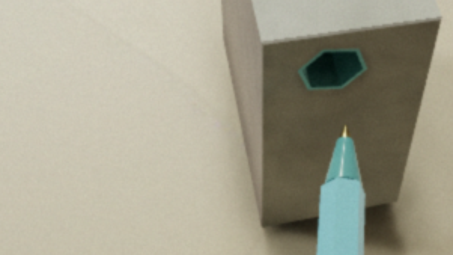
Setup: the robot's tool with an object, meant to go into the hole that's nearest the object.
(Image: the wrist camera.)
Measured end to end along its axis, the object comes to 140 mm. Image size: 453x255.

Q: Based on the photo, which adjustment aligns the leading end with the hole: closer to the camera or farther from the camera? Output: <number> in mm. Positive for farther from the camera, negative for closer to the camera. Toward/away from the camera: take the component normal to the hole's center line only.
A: 5.0
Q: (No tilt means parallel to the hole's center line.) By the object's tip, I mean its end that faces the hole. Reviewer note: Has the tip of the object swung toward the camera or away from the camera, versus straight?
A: The tip has swung 7° away from the camera.
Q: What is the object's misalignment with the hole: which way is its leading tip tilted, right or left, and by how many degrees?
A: Right, 14 degrees
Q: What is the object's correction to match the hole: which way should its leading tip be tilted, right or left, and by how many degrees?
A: Left, 14 degrees
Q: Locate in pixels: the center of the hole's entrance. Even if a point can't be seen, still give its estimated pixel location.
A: [333, 69]
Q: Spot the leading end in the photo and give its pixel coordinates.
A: [345, 126]
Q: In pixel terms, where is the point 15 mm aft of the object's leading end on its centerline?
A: [342, 194]
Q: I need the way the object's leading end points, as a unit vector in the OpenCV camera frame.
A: [-0.01, -0.74, 0.68]
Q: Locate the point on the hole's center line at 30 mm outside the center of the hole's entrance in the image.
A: [370, 200]
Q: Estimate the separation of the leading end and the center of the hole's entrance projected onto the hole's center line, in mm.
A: 16.5
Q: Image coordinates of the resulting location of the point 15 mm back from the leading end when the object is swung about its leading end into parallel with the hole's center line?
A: [365, 196]
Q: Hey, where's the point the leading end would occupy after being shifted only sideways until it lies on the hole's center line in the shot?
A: [352, 138]
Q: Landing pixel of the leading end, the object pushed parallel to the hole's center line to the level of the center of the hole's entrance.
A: [325, 56]
